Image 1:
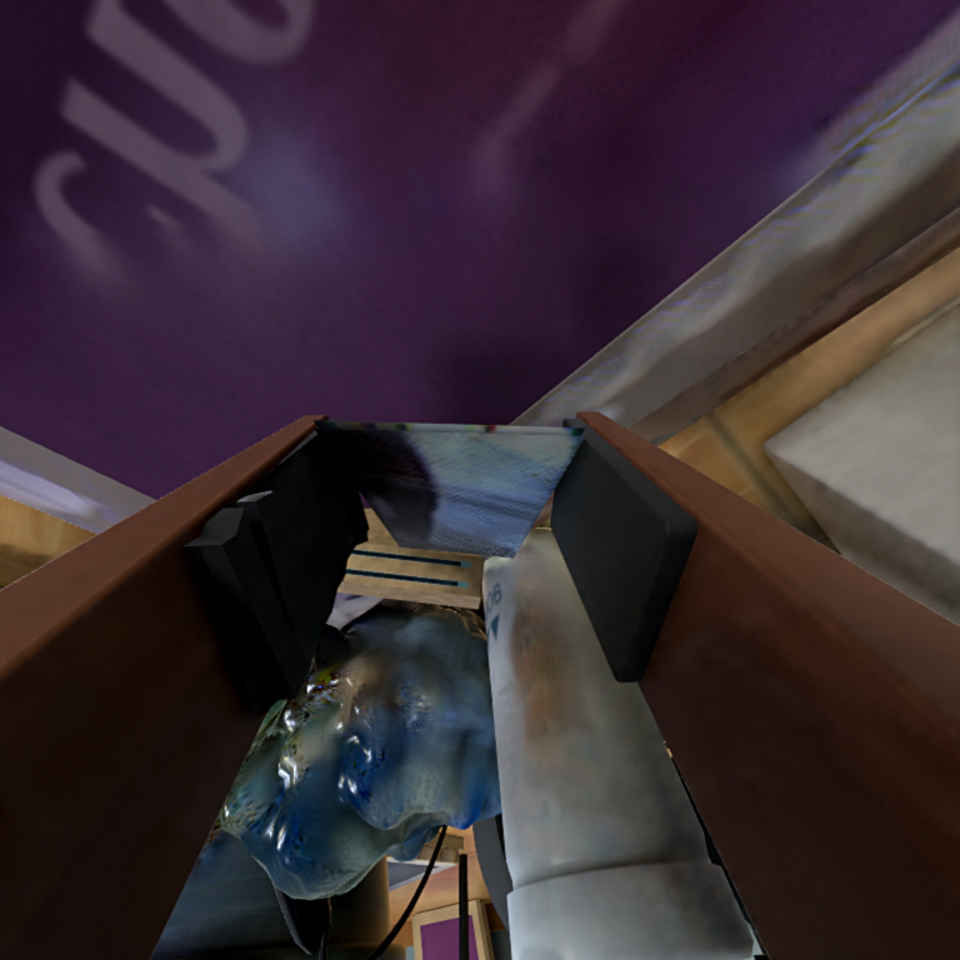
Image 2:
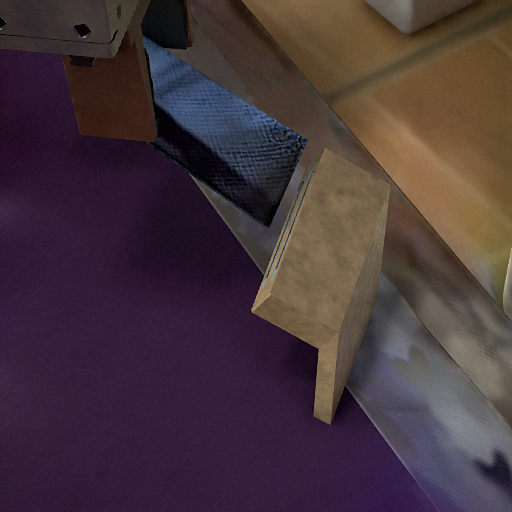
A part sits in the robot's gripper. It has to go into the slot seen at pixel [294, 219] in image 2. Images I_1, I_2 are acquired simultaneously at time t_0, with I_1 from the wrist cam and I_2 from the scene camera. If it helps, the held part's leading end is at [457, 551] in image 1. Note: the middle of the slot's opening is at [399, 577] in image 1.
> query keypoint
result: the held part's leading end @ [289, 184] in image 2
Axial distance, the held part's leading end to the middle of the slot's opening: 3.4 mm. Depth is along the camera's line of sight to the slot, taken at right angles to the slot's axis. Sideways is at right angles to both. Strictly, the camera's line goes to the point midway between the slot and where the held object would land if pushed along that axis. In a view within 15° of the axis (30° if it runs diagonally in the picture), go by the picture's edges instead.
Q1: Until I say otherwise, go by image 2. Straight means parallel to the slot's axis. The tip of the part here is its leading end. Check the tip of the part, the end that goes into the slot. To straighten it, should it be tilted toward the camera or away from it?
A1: Toward the camera

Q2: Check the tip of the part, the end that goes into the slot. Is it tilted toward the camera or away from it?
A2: Away from it

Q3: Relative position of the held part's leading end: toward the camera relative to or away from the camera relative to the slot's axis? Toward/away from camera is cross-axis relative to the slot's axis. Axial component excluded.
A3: away

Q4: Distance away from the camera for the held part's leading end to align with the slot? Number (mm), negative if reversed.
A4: -21

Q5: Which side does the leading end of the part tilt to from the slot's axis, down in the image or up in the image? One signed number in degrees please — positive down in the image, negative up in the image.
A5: 4

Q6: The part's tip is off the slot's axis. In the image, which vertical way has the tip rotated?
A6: Down

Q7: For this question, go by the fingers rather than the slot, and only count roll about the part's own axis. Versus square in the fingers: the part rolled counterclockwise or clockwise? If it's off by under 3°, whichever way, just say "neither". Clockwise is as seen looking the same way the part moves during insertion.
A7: clockwise
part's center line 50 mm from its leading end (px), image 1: [454, 509]
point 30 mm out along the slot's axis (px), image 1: [382, 553]
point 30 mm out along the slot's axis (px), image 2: [221, 178]
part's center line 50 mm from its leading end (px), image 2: [176, 109]
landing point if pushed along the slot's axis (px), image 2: [297, 189]
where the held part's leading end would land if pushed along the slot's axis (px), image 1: [457, 554]

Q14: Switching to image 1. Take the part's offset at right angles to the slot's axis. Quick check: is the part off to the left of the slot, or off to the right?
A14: It's off to the right.
